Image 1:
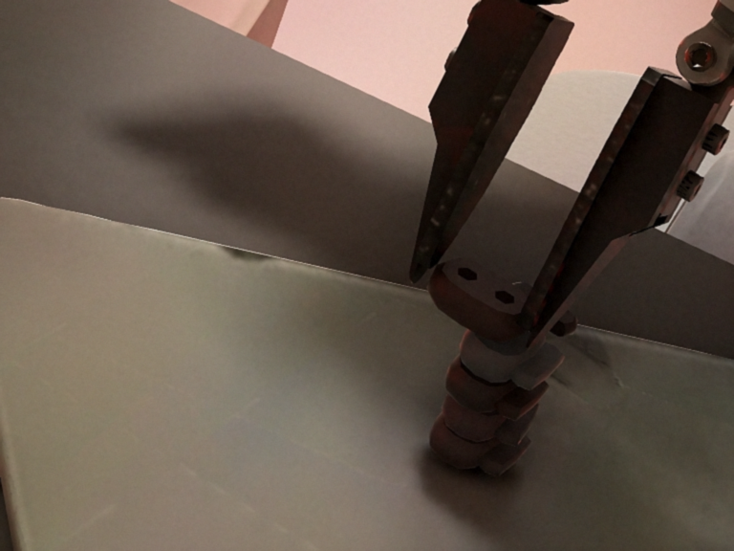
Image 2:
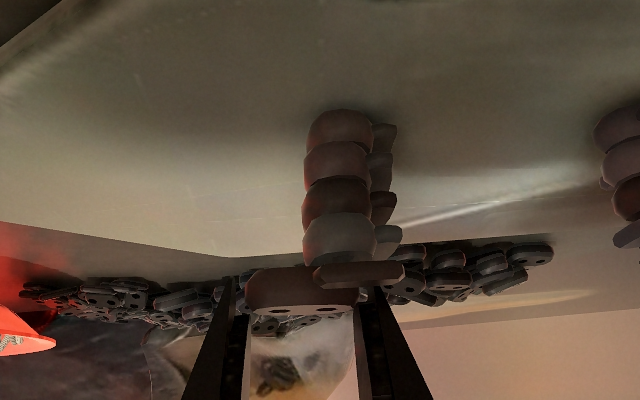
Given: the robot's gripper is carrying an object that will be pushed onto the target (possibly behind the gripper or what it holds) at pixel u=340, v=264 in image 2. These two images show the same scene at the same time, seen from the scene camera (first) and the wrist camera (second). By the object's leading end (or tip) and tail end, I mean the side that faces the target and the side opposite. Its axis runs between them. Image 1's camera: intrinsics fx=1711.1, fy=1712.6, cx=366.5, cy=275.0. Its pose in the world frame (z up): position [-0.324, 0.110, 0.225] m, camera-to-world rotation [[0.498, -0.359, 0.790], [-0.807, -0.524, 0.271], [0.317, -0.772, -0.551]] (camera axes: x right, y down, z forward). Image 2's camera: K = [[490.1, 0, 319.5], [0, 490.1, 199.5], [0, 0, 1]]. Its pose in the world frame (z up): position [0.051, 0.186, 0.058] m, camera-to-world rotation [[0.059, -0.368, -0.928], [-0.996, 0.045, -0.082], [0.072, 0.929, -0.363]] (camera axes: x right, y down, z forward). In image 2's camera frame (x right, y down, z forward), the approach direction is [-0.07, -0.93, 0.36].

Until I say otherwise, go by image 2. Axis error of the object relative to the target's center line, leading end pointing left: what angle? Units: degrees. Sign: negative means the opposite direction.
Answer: -1.5

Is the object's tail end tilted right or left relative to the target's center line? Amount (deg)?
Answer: left, 1.5 degrees

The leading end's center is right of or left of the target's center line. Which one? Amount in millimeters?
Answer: left, 7.5 mm

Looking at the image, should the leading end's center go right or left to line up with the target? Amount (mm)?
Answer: right, 7.5 mm

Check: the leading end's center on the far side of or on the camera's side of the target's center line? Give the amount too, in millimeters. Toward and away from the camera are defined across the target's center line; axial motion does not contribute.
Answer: far side, 2.4 mm
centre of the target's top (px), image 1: (509, 329)
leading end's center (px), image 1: (474, 313)
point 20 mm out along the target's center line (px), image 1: (546, 252)
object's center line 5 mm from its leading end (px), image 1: (482, 294)
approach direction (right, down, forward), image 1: [-0.32, 0.77, 0.55]
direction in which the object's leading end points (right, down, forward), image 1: [-0.30, 0.78, 0.55]
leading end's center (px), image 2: (302, 273)
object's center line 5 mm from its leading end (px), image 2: (302, 298)
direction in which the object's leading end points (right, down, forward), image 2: [-0.05, -0.93, 0.36]
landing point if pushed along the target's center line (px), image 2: (301, 270)
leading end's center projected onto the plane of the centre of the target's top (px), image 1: (473, 316)

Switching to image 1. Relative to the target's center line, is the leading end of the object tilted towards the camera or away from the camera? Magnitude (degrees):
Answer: towards, 0.2 degrees
